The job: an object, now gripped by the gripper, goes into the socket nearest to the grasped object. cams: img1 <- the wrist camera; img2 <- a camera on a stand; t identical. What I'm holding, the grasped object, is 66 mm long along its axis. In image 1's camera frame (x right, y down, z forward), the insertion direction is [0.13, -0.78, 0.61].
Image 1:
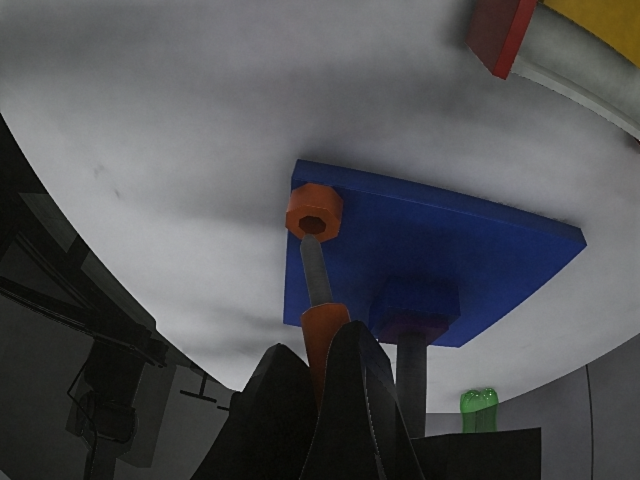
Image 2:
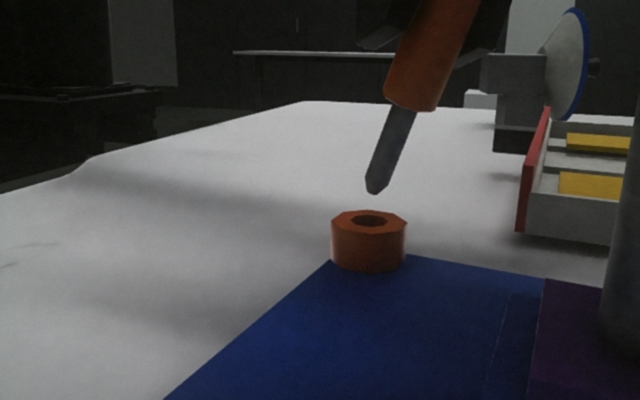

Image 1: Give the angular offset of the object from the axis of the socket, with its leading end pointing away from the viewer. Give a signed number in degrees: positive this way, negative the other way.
-3

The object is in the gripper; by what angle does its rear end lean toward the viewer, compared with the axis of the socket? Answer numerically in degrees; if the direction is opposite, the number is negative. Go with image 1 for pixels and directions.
-3

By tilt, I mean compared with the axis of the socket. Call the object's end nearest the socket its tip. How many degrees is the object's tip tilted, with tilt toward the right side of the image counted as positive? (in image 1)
-19°

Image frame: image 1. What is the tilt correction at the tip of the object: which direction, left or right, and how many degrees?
Right, 19°

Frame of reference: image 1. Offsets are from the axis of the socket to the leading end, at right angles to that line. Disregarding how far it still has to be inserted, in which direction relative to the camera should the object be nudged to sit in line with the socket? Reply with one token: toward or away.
away

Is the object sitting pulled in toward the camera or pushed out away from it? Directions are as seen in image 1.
Pulled in toward the camera, 2.8 mm.

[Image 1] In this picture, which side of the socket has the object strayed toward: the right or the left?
It has strayed toward the left.

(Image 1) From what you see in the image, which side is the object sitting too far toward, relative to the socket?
The left
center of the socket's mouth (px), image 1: (312, 225)
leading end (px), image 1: (308, 236)
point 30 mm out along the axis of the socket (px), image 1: (298, 298)
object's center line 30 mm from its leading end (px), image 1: (325, 318)
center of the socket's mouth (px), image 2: (369, 220)
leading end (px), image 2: (371, 192)
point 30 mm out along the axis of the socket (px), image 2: (374, 114)
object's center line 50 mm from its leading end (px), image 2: (441, 15)
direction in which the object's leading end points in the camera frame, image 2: [-0.29, 0.84, 0.45]
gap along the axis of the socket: 7.5 mm
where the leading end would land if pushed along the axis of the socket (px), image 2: (370, 217)
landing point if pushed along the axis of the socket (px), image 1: (311, 220)

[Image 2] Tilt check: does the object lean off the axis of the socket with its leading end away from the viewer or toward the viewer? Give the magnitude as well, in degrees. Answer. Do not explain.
away, 10 degrees
